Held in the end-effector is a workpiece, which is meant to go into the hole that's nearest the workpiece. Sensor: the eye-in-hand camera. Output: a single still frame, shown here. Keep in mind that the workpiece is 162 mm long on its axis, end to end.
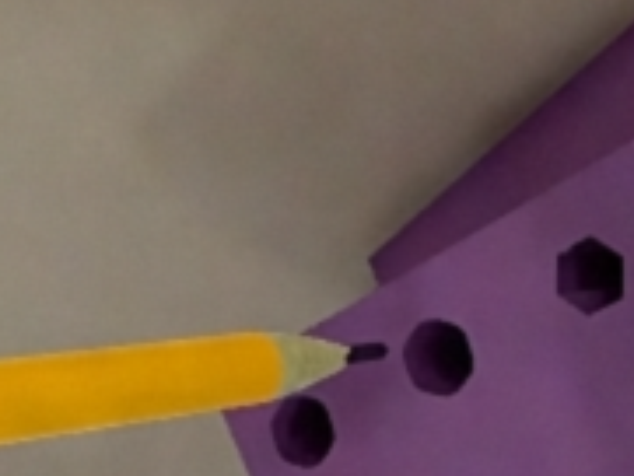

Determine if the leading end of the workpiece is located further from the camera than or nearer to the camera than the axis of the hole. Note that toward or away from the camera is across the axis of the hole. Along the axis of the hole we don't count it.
Further

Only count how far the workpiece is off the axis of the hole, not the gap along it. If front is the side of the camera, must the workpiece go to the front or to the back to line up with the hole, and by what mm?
To the front, 4.9 mm.

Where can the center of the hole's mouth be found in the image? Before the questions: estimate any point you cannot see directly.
(437, 357)

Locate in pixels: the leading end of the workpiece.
(385, 349)

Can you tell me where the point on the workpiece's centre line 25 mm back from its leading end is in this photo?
(262, 366)

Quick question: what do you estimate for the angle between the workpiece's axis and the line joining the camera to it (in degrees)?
31

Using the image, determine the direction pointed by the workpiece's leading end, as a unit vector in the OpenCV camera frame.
[0.67, -0.02, 0.74]

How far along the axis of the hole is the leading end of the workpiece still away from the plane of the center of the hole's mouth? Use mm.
2.7 mm

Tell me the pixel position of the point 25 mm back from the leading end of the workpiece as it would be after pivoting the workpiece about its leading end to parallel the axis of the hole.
(261, 366)

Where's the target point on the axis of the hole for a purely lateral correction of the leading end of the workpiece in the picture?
(425, 359)

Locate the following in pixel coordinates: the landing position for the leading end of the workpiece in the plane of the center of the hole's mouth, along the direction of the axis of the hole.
(397, 348)
